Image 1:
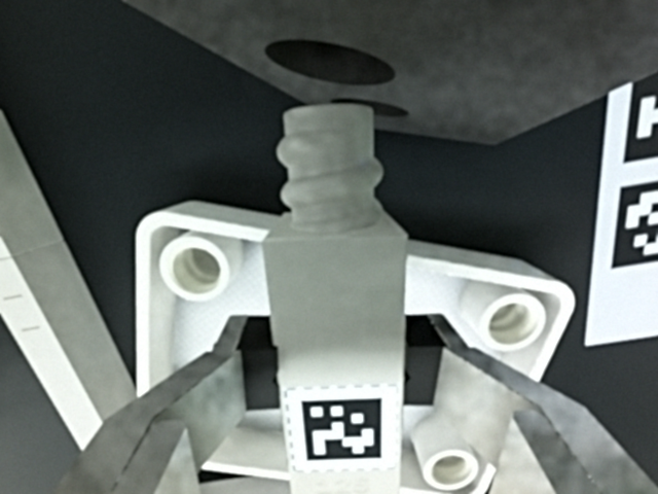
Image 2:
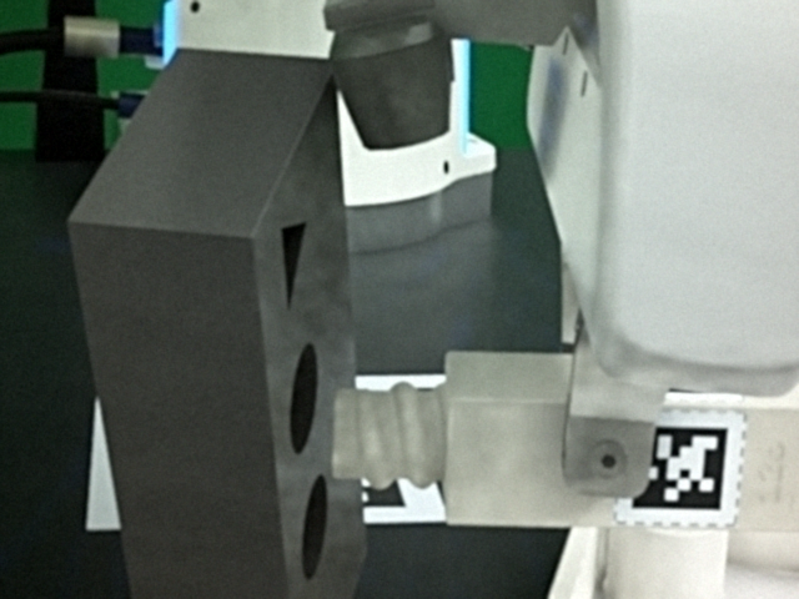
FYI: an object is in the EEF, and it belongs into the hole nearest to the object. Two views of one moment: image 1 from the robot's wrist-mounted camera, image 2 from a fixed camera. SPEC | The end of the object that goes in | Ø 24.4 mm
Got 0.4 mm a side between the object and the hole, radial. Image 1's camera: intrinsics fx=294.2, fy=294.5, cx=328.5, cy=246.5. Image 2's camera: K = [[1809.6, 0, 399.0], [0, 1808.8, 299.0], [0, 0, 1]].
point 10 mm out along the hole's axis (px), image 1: (322, 121)
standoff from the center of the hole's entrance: 7 mm
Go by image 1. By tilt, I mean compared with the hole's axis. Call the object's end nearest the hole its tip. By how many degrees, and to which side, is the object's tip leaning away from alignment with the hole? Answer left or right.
12 degrees, left
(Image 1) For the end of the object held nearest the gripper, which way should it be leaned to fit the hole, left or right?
left
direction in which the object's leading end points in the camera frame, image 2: [-1.00, -0.03, -0.02]
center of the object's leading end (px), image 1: (328, 111)
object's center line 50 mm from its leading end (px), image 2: (556, 438)
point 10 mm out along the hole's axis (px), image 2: (347, 403)
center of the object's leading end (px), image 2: (334, 433)
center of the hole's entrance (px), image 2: (304, 398)
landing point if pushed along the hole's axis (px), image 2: (304, 429)
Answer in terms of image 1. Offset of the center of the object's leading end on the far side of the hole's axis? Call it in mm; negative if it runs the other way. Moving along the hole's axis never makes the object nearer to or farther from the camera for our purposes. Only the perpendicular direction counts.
8
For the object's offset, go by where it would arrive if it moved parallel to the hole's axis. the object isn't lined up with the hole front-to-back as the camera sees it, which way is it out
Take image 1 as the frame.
back, away from the camera
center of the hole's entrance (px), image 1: (330, 66)
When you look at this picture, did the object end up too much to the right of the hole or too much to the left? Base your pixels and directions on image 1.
right
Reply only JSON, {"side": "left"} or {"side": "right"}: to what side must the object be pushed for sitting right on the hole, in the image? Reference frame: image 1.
{"side": "left"}
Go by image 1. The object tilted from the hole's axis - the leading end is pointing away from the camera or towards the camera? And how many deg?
away, 1°
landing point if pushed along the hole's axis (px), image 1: (333, 77)
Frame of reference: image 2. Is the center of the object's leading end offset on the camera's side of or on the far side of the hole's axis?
far side
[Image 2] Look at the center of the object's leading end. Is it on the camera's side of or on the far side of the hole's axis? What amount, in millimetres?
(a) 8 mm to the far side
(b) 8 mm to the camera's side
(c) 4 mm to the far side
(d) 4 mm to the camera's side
c
